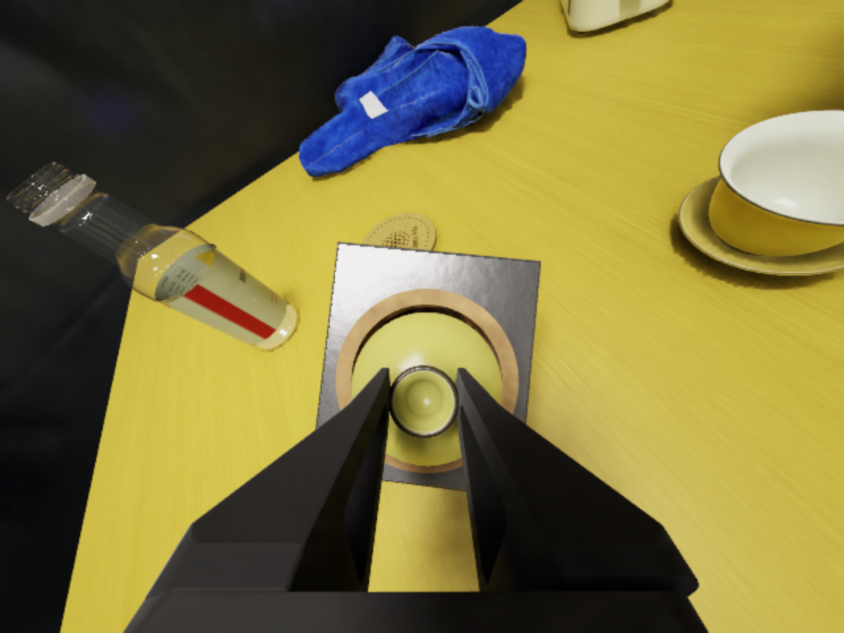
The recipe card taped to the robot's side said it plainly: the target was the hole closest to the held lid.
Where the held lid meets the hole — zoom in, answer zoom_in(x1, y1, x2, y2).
zoom_in(250, 230, 550, 530)
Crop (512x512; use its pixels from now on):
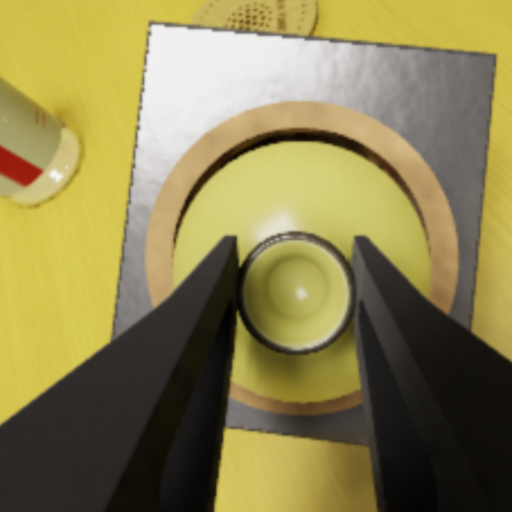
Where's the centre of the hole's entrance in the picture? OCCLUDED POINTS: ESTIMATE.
(299, 255)
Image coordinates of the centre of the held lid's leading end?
(300, 268)
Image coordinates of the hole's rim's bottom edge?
(300, 386)
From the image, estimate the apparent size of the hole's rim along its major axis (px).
259 px
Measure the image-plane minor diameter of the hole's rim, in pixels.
255 px
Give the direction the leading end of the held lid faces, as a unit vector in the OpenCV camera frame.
[0.05, 0.07, 1.00]
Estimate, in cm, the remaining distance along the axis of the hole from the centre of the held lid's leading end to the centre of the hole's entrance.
Hard to tell from nearly end-on: probably 0.00 to 0.40 cm. A look from the side would help.
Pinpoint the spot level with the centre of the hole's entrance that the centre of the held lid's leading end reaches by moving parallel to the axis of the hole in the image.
(300, 267)
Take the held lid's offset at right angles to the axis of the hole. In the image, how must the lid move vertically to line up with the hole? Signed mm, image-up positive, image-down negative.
+3.4 mm
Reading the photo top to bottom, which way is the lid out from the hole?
Toward the bottom
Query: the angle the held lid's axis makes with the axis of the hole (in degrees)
2 degrees
